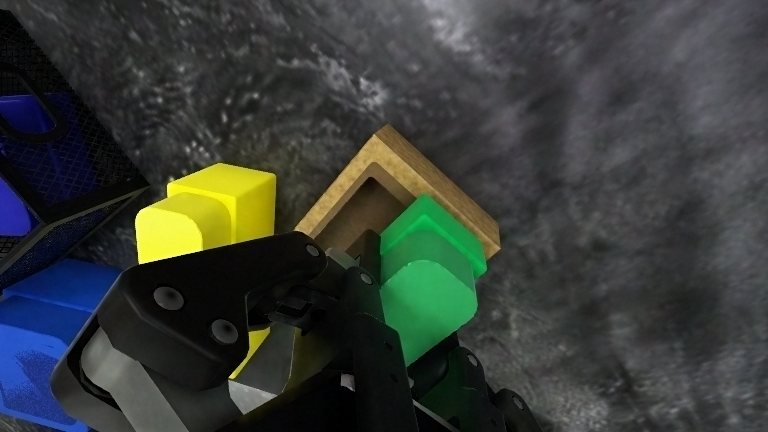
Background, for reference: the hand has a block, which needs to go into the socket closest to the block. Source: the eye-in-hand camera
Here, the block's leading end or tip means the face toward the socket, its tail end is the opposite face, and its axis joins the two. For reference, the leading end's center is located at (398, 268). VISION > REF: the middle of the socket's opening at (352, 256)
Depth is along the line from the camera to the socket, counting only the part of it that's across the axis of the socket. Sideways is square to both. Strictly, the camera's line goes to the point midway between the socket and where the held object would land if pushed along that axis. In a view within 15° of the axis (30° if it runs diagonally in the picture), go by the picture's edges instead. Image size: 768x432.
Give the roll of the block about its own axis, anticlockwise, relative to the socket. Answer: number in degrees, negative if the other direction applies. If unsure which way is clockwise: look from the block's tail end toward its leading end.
-2

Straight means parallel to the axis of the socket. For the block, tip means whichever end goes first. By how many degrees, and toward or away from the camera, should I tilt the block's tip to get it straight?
2 degrees, away from the camera.

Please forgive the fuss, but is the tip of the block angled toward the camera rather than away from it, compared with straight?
Yes

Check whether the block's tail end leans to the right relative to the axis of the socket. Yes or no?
yes

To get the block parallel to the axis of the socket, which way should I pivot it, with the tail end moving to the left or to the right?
left

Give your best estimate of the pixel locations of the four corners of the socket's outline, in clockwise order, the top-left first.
(370, 174), (434, 232), (336, 326), (279, 277)

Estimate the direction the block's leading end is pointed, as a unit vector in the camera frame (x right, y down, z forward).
[0.10, -0.44, 0.89]

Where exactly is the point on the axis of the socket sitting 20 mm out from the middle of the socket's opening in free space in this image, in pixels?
(337, 279)

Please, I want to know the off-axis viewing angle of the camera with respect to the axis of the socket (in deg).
31°

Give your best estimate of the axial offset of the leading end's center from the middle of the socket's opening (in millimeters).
3.9 mm

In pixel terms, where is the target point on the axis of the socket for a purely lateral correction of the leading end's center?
(349, 260)

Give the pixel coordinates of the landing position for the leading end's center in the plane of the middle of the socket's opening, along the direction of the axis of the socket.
(400, 264)
